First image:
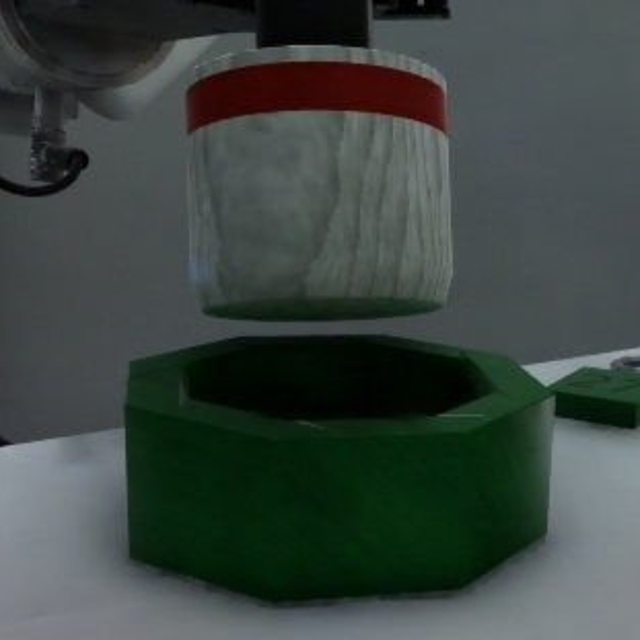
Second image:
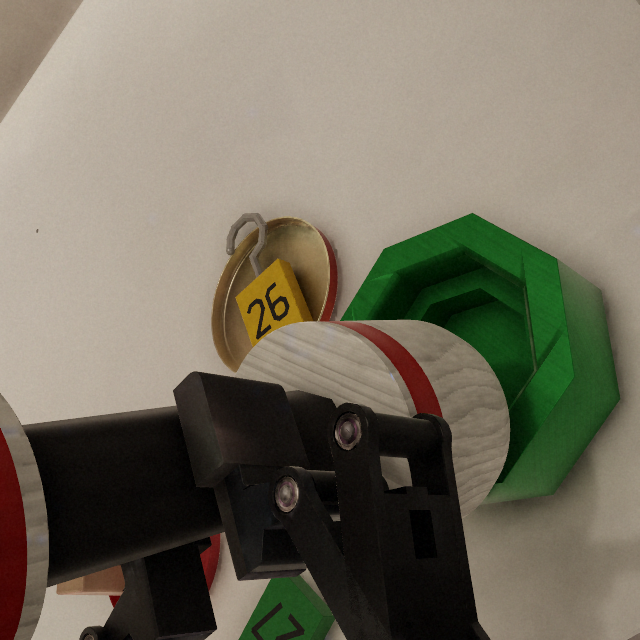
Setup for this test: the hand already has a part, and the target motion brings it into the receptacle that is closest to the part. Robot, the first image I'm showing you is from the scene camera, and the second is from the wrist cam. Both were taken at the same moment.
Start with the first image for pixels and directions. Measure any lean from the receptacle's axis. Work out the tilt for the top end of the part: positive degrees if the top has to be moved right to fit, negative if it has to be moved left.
+2.7°
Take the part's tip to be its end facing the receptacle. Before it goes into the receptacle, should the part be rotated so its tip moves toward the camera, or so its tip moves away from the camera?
It should be rotated so its tip moves away from the camera.
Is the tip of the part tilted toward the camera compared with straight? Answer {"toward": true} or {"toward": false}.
{"toward": true}
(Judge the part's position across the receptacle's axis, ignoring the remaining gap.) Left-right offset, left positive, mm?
2.7 mm
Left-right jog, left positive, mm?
-2.7 mm
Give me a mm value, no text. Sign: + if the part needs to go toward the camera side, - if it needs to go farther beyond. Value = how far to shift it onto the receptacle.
20.8
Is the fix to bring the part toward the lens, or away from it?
Toward the lens, 20.8 mm.
